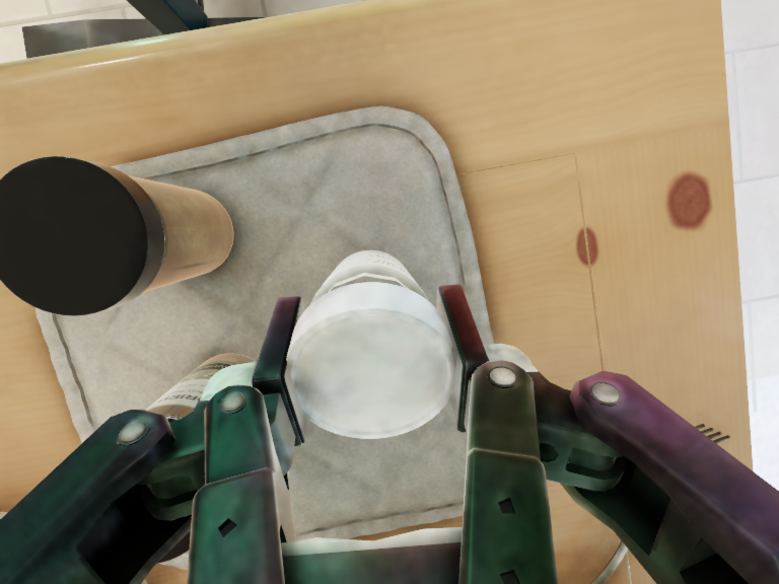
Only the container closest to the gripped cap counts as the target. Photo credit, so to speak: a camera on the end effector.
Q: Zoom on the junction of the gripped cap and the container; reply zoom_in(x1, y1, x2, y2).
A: zoom_in(290, 230, 510, 450)
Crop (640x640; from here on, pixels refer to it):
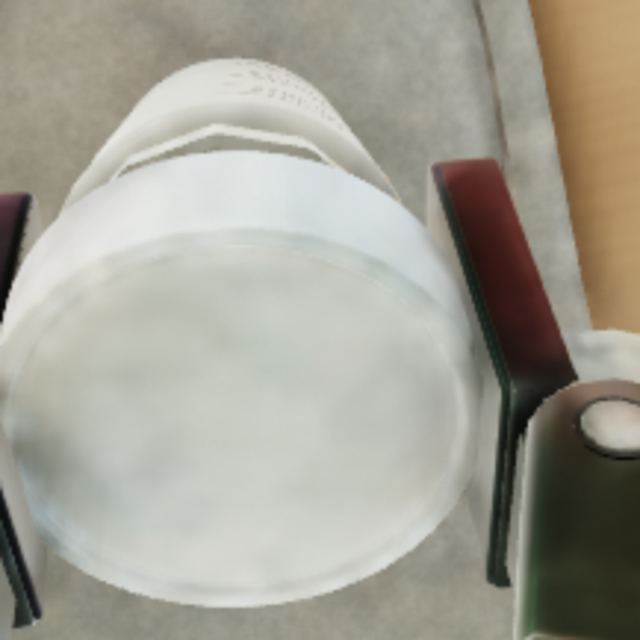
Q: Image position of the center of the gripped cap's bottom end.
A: x=237, y=348
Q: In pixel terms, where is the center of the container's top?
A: x=233, y=313
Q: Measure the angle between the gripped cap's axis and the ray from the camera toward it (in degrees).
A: 38.3°
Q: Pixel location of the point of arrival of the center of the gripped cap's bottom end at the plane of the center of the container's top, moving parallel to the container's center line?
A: x=235, y=317
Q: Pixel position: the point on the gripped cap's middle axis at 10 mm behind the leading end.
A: x=238, y=422
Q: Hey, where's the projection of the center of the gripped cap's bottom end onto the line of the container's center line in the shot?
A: x=234, y=343
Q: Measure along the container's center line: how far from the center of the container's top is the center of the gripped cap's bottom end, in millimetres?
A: Hard to tell when looking along the axis: probably 2 to 16 mm. A side view would settle it.
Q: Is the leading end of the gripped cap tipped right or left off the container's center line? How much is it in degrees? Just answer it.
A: 0.0°
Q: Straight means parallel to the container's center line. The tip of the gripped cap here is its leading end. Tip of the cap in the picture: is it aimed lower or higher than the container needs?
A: higher
